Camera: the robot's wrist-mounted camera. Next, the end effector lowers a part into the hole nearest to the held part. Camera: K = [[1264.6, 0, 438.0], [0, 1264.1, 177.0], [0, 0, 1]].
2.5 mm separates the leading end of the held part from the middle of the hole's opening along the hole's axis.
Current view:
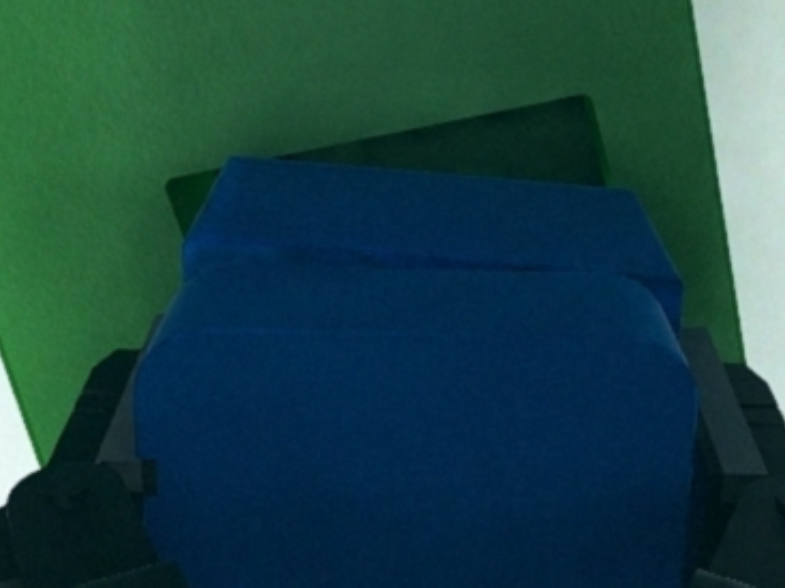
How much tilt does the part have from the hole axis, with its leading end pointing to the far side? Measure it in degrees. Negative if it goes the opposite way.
1
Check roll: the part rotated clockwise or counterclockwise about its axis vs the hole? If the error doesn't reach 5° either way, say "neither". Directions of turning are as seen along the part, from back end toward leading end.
clockwise
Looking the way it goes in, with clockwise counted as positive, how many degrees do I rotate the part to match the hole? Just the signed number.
-17
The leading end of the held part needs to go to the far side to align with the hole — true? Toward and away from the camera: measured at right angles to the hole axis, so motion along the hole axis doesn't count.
no
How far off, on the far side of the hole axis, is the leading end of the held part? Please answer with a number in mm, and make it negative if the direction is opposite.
3.7
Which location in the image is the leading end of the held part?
[428, 345]
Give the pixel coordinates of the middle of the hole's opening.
[430, 317]
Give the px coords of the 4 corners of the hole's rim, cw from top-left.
[165, 179], [614, 87], [676, 445], [266, 521]
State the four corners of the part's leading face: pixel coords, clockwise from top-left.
[230, 153], [658, 189], [608, 519], [214, 489]
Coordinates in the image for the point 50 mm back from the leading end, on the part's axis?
[430, 519]
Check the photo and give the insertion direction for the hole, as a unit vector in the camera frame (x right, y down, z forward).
[0.00, -0.31, 0.95]
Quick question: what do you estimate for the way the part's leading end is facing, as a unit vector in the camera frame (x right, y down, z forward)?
[-0.01, -0.29, 0.96]
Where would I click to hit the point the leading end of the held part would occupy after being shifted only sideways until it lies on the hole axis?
[429, 323]
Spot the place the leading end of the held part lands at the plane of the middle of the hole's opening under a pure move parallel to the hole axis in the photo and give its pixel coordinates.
[428, 338]
